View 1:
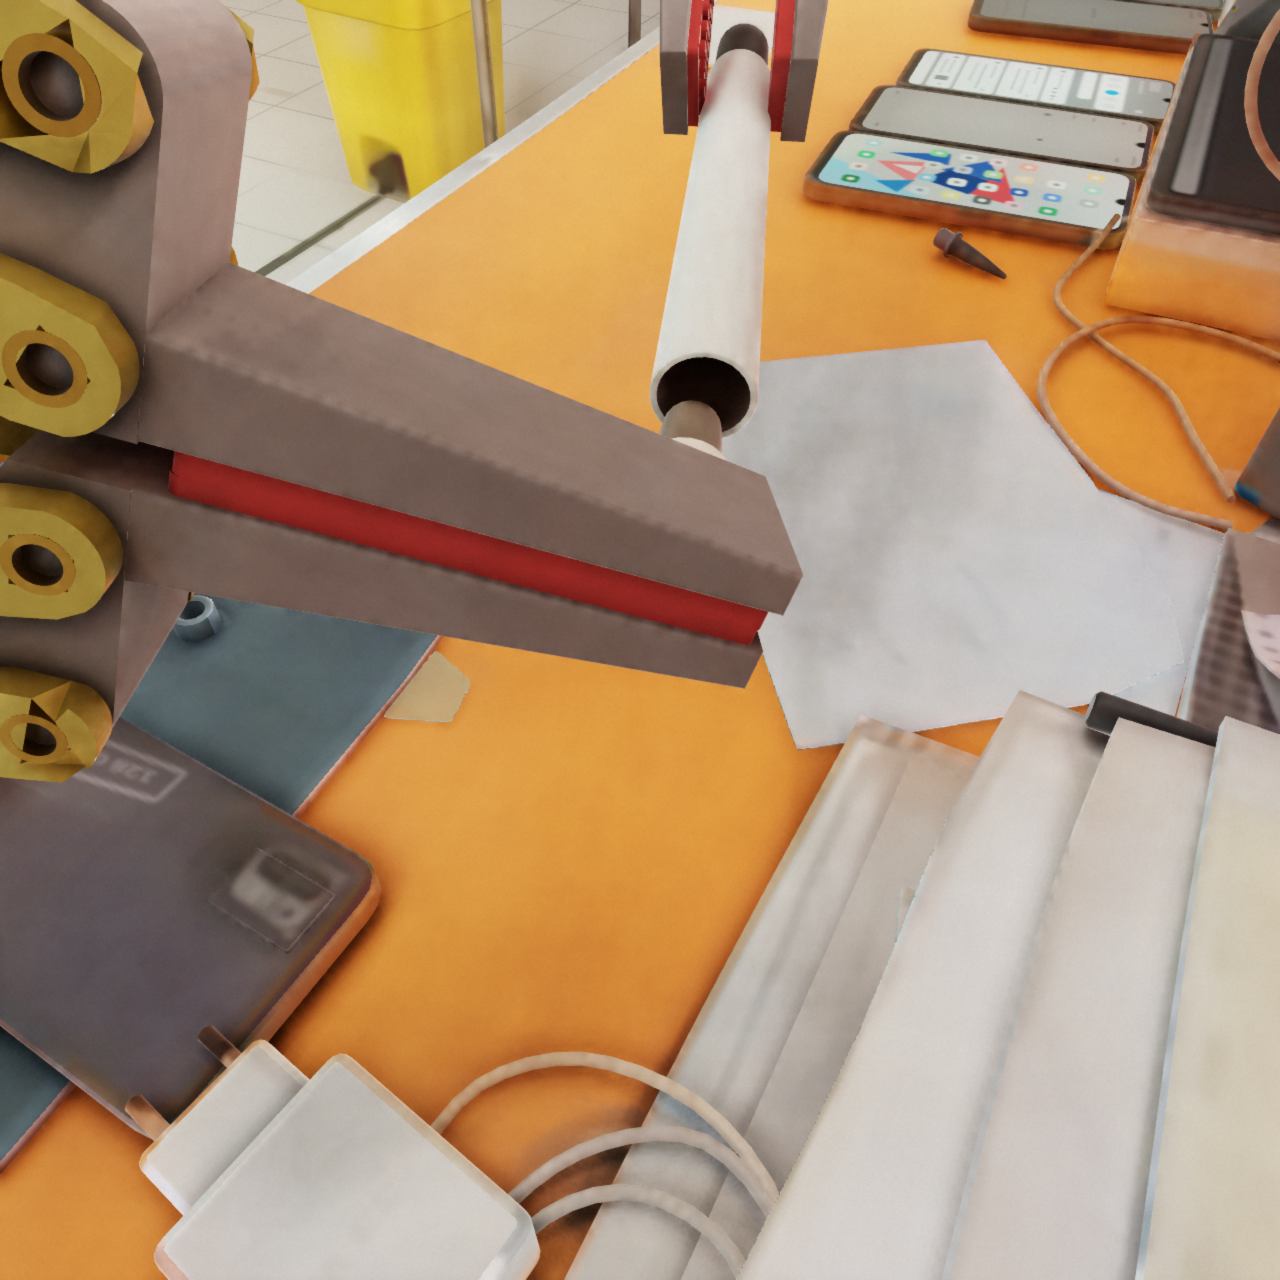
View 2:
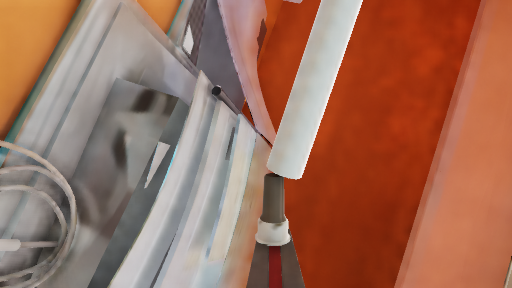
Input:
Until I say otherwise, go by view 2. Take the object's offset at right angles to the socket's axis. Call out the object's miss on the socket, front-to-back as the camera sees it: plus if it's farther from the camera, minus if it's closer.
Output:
-0.6 mm
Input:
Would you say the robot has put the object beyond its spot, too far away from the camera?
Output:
No
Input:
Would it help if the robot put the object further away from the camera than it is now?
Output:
Yes
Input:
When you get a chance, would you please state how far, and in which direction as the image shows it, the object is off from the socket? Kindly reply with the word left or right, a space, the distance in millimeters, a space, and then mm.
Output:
left 3.3 mm
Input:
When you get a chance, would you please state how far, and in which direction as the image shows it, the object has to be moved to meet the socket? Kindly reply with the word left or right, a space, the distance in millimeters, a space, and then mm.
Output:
right 3.3 mm
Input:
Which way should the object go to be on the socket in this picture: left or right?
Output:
right
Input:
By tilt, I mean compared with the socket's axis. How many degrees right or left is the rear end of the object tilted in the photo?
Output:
16° right.
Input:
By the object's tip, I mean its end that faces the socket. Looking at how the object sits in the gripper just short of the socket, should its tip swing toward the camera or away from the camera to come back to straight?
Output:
Its tip should swing 3° toward the camera.
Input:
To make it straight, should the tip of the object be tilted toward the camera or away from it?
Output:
The tip should be tilted 3° toward the camera.
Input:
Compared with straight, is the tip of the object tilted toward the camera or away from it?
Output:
The tip is tilted 3° away from the camera.
